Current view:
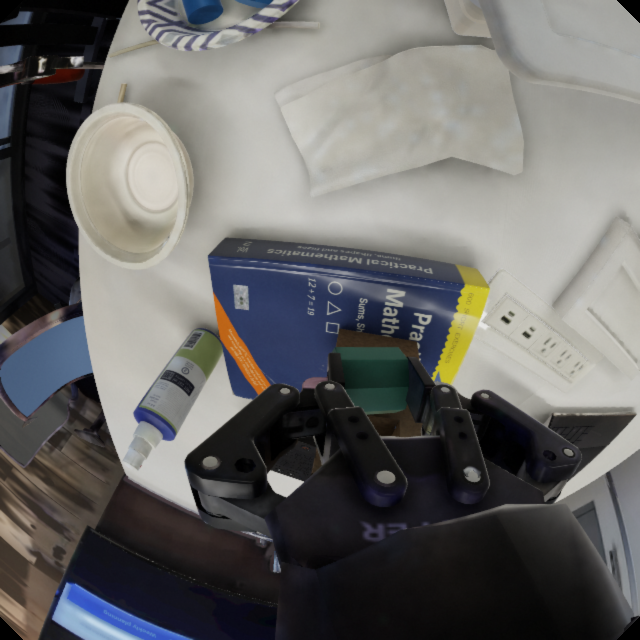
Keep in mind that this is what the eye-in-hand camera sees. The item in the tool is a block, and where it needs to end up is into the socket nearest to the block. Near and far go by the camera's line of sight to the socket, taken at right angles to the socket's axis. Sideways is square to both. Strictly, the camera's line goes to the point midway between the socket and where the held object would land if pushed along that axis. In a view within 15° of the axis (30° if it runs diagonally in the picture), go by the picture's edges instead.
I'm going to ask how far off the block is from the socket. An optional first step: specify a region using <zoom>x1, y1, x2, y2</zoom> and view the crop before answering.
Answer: <zoom>300, 320, 520, 540</zoom>
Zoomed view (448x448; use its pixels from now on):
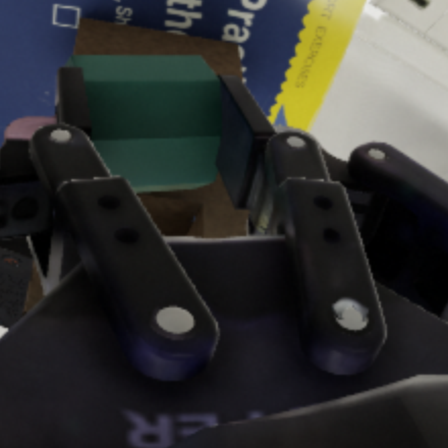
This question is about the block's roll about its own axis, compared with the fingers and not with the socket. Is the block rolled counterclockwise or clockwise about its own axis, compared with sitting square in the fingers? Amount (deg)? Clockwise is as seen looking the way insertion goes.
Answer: 8 deg counterclockwise
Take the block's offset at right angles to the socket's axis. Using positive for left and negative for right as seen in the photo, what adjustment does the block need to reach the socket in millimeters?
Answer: -10.3 mm
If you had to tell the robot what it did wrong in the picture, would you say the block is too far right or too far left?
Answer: I'd say it's too far left.
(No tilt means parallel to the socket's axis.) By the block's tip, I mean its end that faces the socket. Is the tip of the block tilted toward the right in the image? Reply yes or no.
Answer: yes
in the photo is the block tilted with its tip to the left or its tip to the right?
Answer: right
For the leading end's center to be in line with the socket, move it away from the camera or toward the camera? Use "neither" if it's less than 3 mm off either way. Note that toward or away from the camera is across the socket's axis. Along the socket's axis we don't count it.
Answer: Toward
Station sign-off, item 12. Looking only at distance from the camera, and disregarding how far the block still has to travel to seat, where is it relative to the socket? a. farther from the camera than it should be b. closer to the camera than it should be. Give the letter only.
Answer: a
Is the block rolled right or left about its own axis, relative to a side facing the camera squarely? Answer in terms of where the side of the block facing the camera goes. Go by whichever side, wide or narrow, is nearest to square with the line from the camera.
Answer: Right
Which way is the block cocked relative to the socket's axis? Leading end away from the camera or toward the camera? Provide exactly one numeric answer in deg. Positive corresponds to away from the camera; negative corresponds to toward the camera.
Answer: -15
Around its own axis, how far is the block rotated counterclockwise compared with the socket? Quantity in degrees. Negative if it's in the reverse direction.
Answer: +15
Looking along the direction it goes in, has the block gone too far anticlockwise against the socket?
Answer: Yes
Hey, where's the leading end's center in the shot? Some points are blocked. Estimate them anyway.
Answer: (126, 177)
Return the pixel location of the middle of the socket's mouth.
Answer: (136, 246)
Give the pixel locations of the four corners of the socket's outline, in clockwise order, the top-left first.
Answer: (76, 184), (202, 203), (202, 312), (58, 293)
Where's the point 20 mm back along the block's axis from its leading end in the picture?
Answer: (136, 121)
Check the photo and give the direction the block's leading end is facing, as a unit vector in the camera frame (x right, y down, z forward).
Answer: [-0.08, 0.93, 0.35]
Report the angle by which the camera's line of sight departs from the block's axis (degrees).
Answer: 54
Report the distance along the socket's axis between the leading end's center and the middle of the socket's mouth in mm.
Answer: 11.6 mm
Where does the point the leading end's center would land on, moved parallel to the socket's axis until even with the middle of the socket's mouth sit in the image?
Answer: (119, 198)
